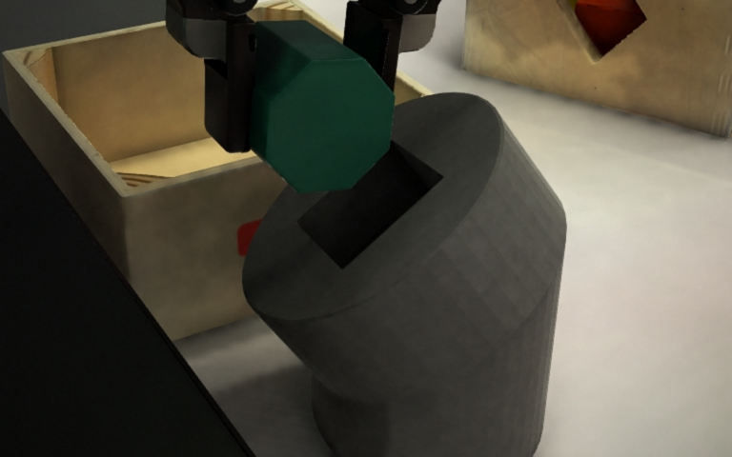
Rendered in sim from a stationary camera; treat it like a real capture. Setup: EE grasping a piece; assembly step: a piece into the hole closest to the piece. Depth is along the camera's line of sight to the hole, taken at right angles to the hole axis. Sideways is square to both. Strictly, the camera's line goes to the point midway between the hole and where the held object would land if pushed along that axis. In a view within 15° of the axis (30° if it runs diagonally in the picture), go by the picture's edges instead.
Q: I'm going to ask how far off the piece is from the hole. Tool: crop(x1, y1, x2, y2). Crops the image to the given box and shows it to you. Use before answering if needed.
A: crop(160, 0, 560, 400)
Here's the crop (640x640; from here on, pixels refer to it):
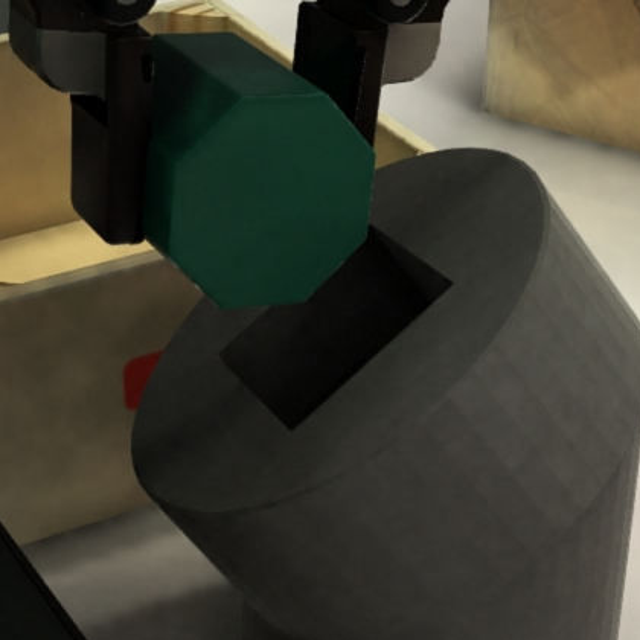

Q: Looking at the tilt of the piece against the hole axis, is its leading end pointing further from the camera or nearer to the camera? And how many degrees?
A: Further, 6.6 deg

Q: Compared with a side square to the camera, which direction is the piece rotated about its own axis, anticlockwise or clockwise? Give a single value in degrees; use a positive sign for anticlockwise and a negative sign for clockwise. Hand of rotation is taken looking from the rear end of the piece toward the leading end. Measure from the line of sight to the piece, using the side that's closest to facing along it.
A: +5.0

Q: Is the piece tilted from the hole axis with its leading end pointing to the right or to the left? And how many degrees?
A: Right, 2.9 deg

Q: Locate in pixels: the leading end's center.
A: (288, 232)

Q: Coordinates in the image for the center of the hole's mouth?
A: (330, 320)

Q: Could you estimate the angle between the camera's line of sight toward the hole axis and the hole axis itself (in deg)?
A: 61.5 deg

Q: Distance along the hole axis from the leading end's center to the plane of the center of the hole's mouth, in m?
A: 0.020 m

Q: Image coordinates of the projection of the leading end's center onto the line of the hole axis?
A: (269, 245)

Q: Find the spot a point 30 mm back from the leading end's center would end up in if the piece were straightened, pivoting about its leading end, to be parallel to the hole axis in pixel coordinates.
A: (189, 109)

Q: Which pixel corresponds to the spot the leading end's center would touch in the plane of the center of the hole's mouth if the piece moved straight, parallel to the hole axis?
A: (349, 307)
